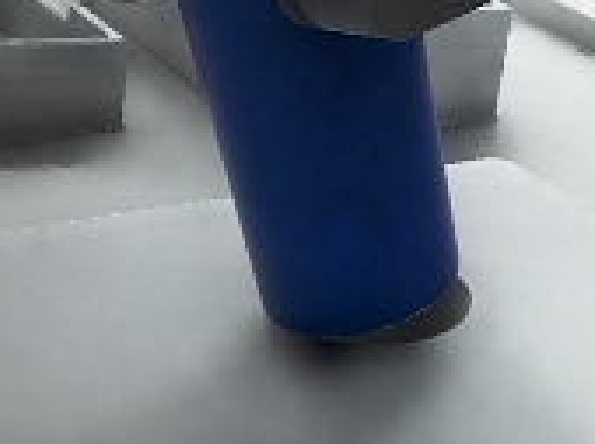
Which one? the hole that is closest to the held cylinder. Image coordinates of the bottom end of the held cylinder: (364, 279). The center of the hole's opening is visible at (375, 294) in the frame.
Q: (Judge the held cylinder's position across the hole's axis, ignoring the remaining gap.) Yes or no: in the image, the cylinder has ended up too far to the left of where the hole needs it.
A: Yes
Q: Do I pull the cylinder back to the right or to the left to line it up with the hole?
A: right
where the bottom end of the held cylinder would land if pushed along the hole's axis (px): (359, 312)
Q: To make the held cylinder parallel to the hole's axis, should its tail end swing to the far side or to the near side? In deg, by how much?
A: far side, 9°
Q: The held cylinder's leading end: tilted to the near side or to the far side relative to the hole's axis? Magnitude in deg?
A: far side, 9°
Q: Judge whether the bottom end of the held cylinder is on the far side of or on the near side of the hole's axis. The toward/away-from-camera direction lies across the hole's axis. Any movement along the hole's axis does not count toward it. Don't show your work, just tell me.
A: near side
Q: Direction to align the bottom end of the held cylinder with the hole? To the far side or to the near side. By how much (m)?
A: far side, 0.003 m
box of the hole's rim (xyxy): [273, 251, 471, 343]
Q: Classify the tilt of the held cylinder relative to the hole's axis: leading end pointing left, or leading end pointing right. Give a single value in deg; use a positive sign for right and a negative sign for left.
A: 15
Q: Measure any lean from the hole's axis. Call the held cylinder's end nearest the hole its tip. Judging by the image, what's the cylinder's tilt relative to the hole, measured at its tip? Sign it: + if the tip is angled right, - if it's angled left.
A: 15°
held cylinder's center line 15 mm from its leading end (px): (332, 133)
